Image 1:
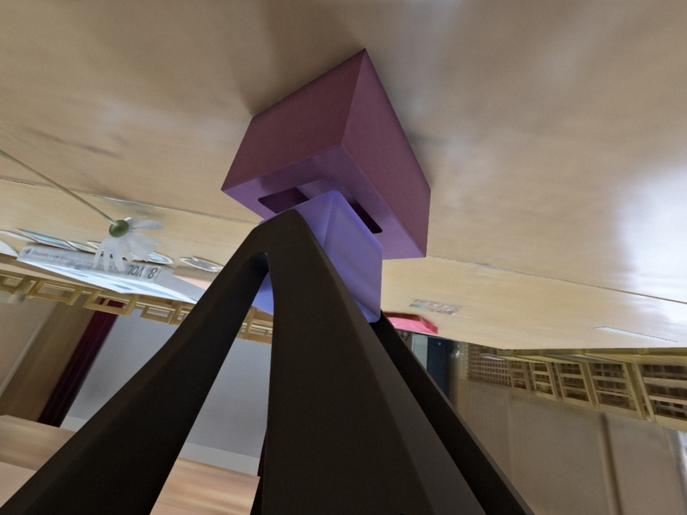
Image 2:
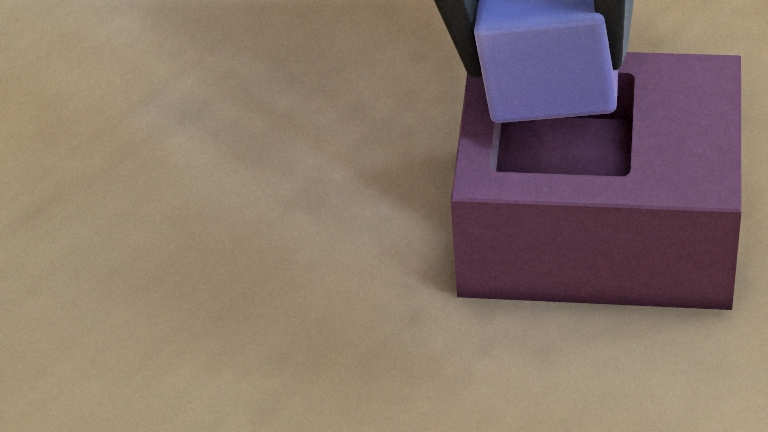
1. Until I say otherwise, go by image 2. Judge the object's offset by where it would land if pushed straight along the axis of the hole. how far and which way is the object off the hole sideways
1.4 mm left
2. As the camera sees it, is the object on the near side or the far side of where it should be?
the far side
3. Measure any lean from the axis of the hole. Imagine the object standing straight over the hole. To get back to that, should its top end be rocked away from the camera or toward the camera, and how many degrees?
Toward the camera, 10 degrees.
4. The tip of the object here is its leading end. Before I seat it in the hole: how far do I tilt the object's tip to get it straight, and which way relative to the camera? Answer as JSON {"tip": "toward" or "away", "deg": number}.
{"tip": "away", "deg": 10}
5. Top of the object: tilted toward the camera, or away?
Away
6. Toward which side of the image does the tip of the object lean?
Right
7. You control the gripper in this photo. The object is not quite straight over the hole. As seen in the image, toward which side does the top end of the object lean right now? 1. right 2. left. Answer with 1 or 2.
2
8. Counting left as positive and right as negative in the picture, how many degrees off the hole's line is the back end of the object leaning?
7°
